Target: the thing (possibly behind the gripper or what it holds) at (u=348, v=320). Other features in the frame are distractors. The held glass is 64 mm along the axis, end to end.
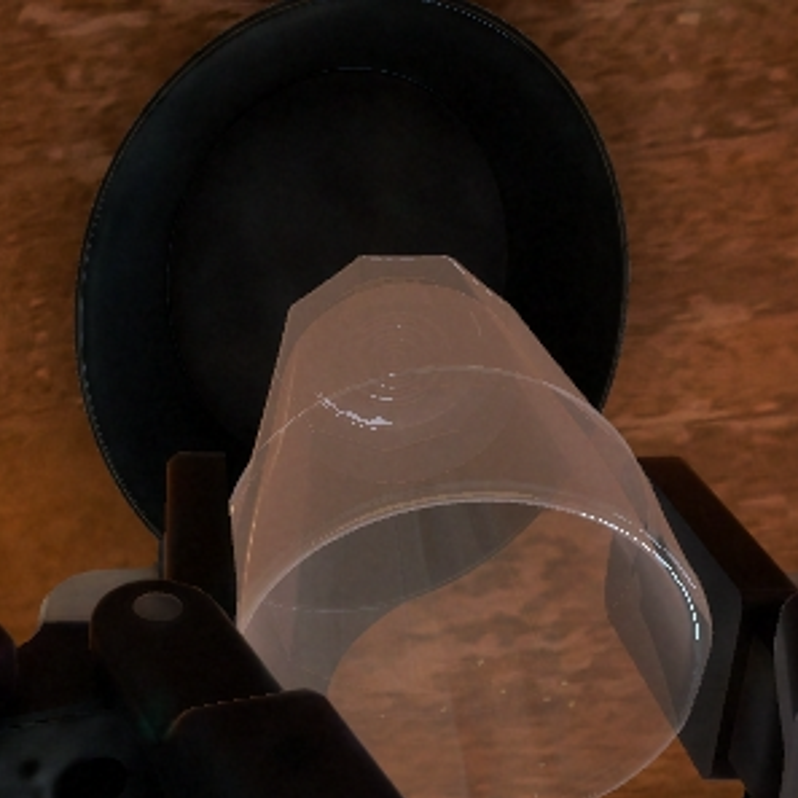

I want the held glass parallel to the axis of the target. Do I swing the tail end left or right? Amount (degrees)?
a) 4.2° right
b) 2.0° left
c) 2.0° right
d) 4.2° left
d
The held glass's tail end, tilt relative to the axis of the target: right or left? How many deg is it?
right, 4.2°
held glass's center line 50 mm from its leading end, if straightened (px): [421, 456]
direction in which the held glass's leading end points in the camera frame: [0.02, -0.60, 0.80]
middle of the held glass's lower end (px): [393, 355]
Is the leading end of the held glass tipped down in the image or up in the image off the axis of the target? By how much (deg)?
up, 19.6°
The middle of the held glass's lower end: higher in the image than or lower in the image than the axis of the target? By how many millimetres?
lower, 2.6 mm
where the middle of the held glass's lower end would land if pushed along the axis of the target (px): [389, 338]
